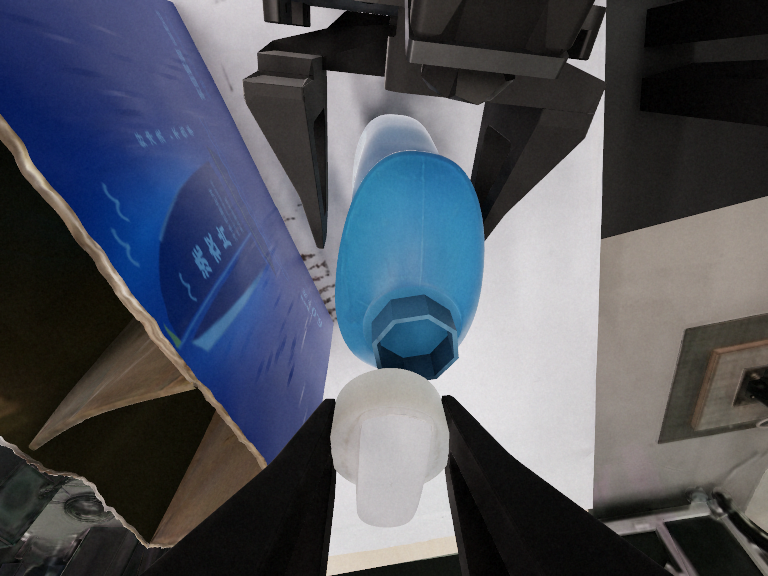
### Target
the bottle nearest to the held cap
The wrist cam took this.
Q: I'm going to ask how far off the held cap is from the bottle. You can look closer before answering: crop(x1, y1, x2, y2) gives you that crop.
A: crop(220, 210, 540, 530)
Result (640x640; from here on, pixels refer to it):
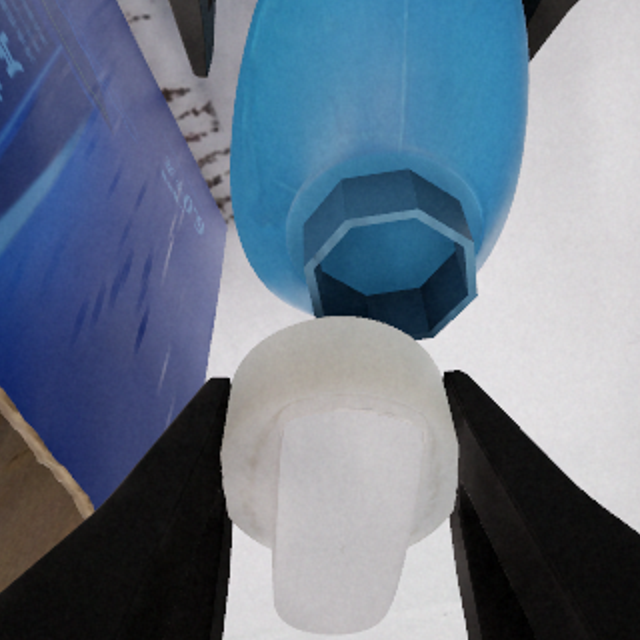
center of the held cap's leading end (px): (336, 401)
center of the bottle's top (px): (392, 282)
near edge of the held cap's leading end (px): (325, 315)
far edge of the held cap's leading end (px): (347, 477)
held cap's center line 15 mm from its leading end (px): (340, 489)
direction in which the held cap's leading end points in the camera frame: [-0.02, -0.44, 0.90]
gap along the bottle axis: 9.0 mm
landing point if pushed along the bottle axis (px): (334, 356)
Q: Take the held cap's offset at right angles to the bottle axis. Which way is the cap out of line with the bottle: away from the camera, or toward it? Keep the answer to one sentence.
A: It is out of line away from the camera.
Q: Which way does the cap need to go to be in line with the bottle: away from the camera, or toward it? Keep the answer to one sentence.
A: It needs to go toward the camera.
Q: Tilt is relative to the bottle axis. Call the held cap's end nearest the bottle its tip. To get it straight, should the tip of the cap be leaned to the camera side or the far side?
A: Lean it 4° to the camera side.
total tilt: 4°
